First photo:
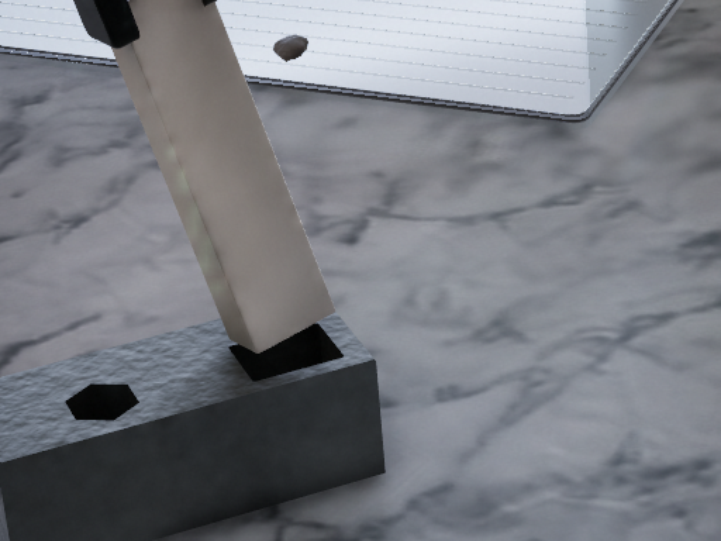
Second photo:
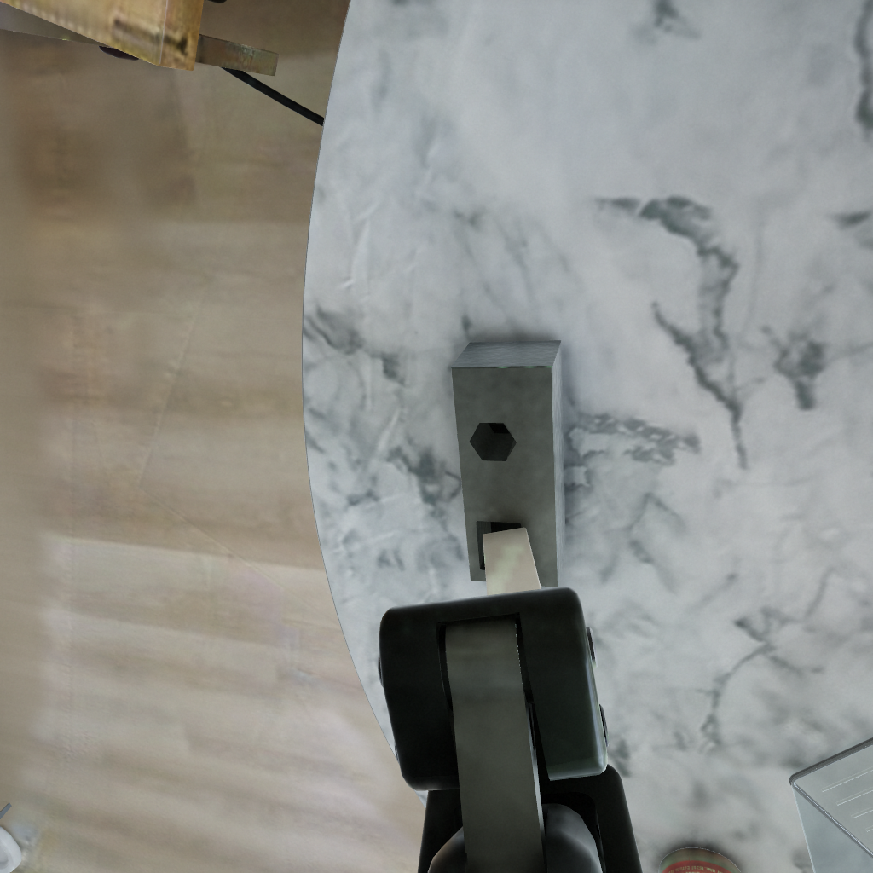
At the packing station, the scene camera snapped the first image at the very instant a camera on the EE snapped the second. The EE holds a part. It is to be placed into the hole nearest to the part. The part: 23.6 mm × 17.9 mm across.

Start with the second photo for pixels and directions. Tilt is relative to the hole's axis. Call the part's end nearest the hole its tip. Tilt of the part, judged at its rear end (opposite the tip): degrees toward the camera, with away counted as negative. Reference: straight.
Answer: 15°
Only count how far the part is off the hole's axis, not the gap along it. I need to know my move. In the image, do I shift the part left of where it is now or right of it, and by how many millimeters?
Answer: Left of it, 5 mm
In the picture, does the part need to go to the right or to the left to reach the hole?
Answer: It needs to go to the left.
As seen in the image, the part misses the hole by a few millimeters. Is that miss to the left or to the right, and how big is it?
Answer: To the right, 5 mm
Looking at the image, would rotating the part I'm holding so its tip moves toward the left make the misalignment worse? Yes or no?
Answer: Yes
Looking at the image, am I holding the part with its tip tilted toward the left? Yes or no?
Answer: Yes
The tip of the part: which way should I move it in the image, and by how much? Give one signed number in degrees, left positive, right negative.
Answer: -9°
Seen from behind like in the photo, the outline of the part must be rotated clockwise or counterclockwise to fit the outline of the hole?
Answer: clockwise
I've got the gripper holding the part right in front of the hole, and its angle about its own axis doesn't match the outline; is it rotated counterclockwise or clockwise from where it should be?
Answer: It's rotated 7° counterclockwise from where it should be.
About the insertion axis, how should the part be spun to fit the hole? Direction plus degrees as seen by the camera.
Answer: CW 7°
